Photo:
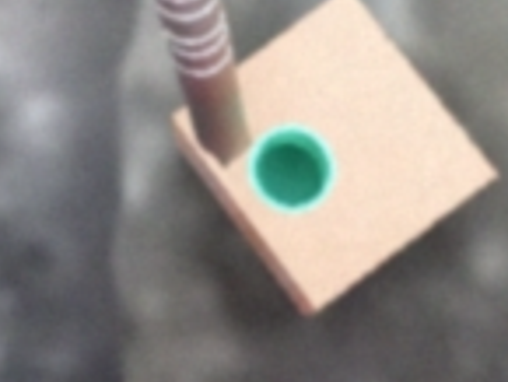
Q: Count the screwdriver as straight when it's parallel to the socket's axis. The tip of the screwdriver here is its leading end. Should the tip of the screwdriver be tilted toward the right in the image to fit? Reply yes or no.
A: no

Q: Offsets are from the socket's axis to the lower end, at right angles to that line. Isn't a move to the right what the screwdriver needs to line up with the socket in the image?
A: Yes

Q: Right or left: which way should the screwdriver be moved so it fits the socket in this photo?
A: right

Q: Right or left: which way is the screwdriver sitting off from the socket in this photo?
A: left

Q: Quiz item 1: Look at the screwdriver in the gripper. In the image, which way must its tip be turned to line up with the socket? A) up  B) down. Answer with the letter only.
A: A

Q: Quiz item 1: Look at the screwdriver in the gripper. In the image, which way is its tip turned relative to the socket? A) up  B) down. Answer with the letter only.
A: B

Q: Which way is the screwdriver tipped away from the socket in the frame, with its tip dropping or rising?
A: dropping
